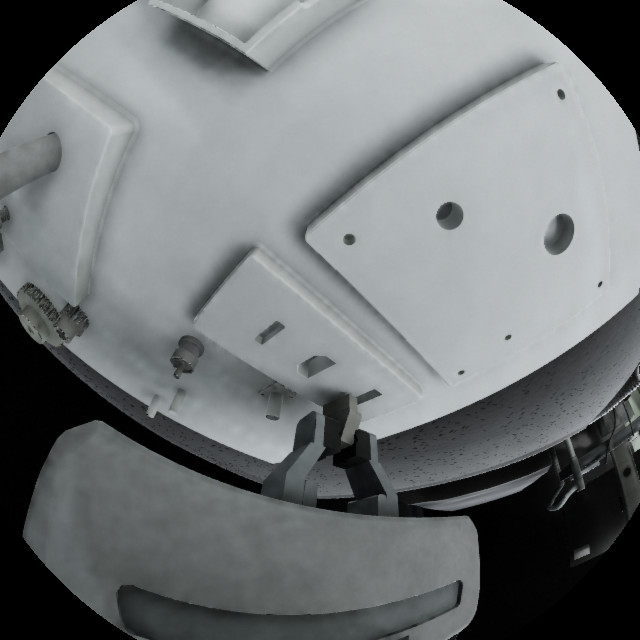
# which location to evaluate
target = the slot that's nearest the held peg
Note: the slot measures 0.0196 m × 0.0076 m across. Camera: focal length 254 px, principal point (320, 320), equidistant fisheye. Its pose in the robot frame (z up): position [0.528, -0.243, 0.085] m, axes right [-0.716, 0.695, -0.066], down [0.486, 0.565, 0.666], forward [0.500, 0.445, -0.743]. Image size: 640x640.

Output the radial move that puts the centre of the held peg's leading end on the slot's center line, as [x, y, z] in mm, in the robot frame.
[-10.1, 8.0, 0.0]

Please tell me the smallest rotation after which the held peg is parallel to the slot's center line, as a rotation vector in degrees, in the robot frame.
[-2, 2, 0]

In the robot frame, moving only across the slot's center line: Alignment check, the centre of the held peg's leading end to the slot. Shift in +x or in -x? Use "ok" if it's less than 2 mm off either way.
-x

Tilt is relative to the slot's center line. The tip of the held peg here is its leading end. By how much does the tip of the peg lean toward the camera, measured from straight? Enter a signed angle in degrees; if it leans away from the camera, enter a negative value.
-3°

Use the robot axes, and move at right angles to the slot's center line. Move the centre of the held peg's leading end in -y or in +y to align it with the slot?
+y

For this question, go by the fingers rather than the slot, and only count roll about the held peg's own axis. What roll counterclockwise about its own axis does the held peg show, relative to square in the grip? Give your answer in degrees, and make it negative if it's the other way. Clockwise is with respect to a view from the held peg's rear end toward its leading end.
-12
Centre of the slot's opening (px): (363, 398)
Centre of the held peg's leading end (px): (339, 402)
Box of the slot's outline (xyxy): [345, 389, 382, 406]
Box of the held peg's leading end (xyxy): [323, 393, 357, 410]
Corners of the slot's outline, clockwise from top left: (345, 401), (374, 389), (382, 394), (353, 406)
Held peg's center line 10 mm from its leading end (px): (339, 418)
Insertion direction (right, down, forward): [0.07, -0.67, 0.74]
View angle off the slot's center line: 60 deg
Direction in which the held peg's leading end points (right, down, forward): [0.07, -0.62, 0.78]
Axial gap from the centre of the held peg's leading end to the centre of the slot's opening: 2.1 mm
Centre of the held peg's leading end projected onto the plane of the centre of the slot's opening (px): (339, 398)
